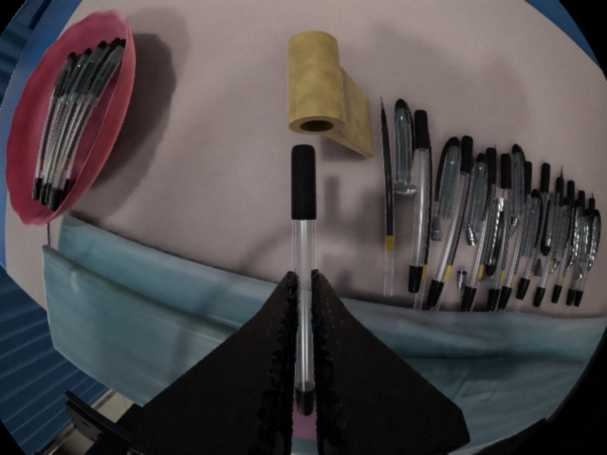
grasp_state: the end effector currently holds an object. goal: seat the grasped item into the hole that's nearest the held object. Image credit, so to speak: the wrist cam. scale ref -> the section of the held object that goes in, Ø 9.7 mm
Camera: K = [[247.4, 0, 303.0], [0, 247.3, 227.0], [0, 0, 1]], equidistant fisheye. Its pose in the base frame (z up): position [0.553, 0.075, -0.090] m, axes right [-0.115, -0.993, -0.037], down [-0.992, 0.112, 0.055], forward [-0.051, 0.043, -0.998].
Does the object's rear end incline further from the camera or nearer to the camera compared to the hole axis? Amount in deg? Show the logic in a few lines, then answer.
If it were straight, the object would be seen about 74° from end-on
It's seen about 75° from end-on
Its rear end leans 75 - 74 = 1° further from the camera, so its leading end points nearer to the camera
Answer: 1 deg further
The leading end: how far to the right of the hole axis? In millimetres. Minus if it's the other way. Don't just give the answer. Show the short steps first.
Leading end at [303, 146], hole at [316, 126]
Gap along the axis ≈ 9.5 mm
Pushed straight in, it lands at [302, 124]
Its miss has a component of 14.3 px to the left
Scale that way ≈ 2.48 px/mm
Offset = 14.3 / 2.48 = 5.8 mm
Answer: -5.8
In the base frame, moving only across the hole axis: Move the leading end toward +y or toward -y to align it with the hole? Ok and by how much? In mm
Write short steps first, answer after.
Move to the right ≈ 5.8 mm, along [-0.08, -1.00, 0.00]
Move further from the camera ≈ 2.8 mm, along [0.00, 0.00, -1.00]
y: 5.8 × -1.0 + 2.8 × 0.0 = -5.8 mm
Answer: 5.8 mm -y
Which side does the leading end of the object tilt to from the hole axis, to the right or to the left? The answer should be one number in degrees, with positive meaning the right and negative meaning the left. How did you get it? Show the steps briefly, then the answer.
Leading end at [303, 146]
50 mm back along its center line: [304, 274]
If it were straight, that would be at [307, 274]
The difference has a component of 2.7 px to the left
At about 2.54 px/mm, that's 2.7 / 2.54 = 1.1 mm
Its rear end leans asin(1.1 / 50) = 1° that way, so its leading end points to the right
Answer: 1
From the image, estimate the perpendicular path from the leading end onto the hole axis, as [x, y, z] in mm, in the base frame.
[-0.5, -5.8, -2.8]
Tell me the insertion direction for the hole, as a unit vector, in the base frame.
[1.00, -0.08, 0.00]
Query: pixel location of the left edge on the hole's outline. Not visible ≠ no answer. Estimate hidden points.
[299, 127]
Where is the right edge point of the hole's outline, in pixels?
[334, 126]
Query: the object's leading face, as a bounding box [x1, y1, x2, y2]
[291, 143, 314, 149]
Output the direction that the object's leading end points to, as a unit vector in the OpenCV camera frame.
[-0.01, -1.00, -0.06]
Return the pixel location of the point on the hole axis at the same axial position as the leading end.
[317, 148]
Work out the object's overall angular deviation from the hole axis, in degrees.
1
